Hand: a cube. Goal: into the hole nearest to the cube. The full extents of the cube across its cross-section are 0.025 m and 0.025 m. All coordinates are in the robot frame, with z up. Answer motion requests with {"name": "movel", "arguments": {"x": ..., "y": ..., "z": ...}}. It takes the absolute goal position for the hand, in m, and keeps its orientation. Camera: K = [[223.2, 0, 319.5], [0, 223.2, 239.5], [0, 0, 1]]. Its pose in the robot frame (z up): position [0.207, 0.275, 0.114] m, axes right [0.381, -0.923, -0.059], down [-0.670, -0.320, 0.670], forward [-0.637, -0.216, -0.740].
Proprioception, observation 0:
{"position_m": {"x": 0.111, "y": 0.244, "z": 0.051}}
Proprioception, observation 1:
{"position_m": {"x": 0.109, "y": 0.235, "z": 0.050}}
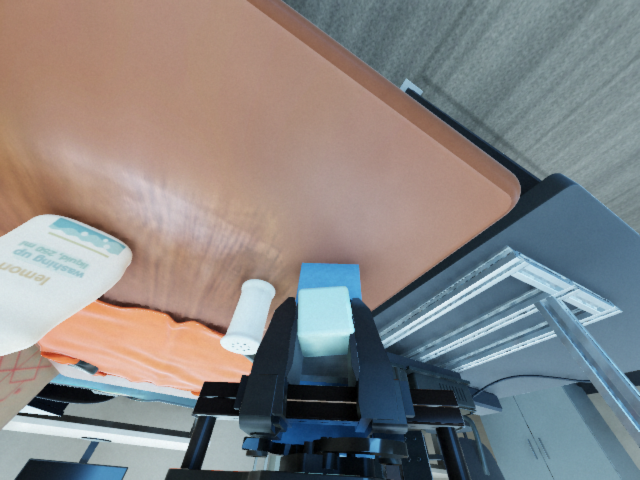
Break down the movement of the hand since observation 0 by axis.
{"x": -0.002, "y": -0.009, "z": -0.001}

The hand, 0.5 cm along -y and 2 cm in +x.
{"name": "movel", "arguments": {"x": 0.129, "y": 0.230, "z": 0.050}}
